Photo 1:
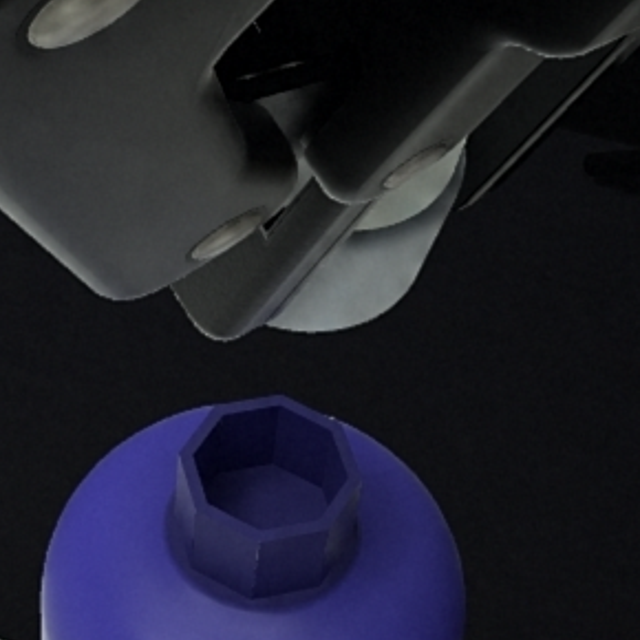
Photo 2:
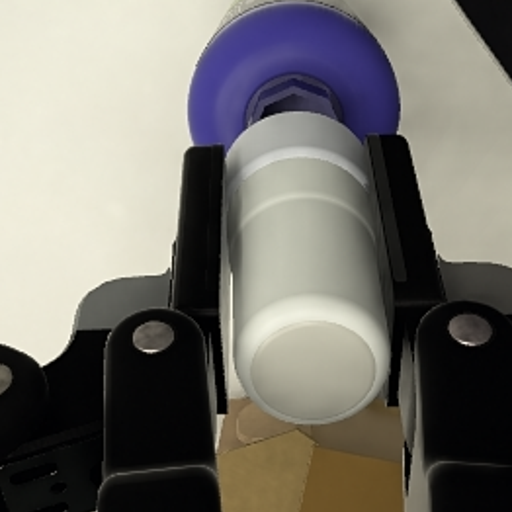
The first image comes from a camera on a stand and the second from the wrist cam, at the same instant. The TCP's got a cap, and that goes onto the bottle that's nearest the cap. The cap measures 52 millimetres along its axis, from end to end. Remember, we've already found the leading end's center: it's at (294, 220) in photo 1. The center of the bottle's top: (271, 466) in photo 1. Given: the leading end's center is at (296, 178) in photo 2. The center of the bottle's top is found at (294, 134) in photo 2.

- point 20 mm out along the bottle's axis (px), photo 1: (286, 347)
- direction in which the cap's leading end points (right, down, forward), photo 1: [-0.21, 0.56, 0.80]
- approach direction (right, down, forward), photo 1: [-0.08, 0.69, 0.72]
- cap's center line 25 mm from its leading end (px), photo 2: (302, 256)
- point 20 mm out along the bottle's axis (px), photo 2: (296, 157)
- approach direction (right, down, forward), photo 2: [0.06, -0.29, 0.95]
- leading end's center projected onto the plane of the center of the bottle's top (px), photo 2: (292, 130)
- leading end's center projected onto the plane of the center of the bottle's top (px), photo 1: (264, 463)

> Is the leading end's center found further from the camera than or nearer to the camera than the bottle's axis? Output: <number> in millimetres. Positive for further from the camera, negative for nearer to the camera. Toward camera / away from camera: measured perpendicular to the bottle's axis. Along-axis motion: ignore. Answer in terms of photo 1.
0

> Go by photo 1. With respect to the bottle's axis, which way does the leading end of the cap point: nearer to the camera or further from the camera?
further

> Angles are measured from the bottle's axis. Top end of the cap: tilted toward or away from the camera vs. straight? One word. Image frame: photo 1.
toward

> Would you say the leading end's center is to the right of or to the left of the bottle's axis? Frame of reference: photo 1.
left

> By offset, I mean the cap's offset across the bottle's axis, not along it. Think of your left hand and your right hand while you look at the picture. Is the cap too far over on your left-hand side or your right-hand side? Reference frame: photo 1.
It's too far over on the left-hand side.

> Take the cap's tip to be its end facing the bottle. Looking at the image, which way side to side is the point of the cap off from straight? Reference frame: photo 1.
Left

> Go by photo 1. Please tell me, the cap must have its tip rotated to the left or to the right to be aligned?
To the right.

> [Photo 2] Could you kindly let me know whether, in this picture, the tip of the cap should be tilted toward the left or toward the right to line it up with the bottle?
The tip should be tilted toward the right.
